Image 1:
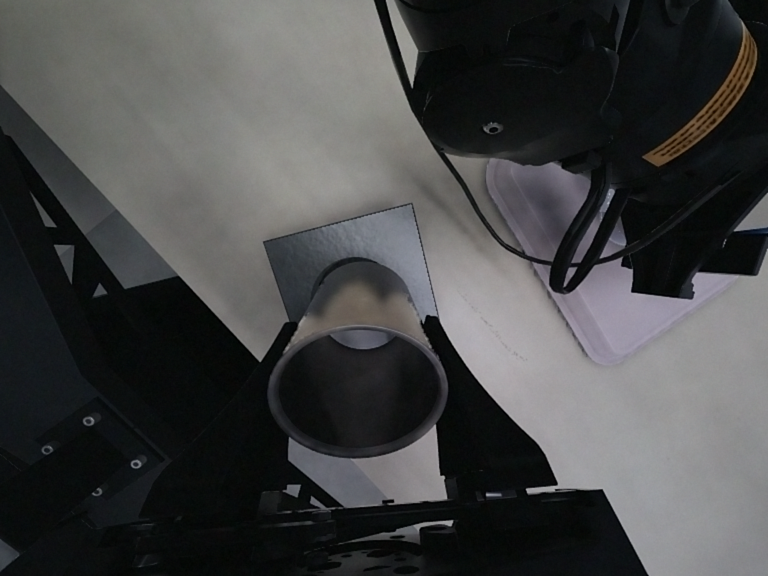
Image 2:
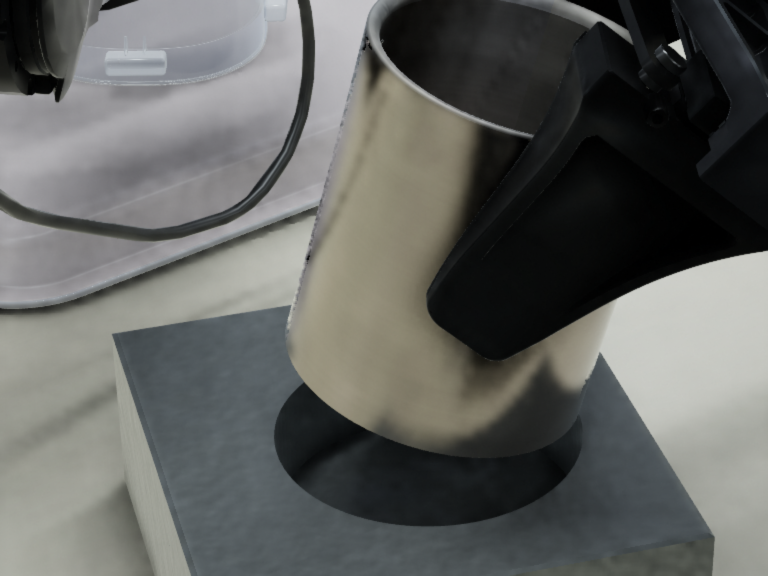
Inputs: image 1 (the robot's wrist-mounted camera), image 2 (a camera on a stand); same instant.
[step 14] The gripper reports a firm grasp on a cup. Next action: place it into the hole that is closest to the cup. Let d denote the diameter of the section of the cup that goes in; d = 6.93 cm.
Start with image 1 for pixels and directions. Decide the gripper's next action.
Tilt the cup's tail end 15° toward the top of the picture, pivoting on its leading end. Shift the cup 6.5 mm to the left and 1.5 mm toward the top of the picture. Then guide it straight in.
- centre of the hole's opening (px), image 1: [356, 302]
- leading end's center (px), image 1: [364, 308]
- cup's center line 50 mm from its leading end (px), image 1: [362, 352]
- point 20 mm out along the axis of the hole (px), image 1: [354, 307]
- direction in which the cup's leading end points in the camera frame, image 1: [-0.06, -0.38, 0.92]
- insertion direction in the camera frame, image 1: [-0.06, -0.13, 0.99]
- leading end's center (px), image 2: [434, 363]
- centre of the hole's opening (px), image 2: [428, 430]
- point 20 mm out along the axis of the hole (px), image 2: [427, 358]
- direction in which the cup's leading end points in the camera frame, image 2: [-0.24, 0.82, 0.52]
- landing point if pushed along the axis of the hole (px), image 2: [434, 414]
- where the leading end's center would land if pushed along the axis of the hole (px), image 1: [364, 304]
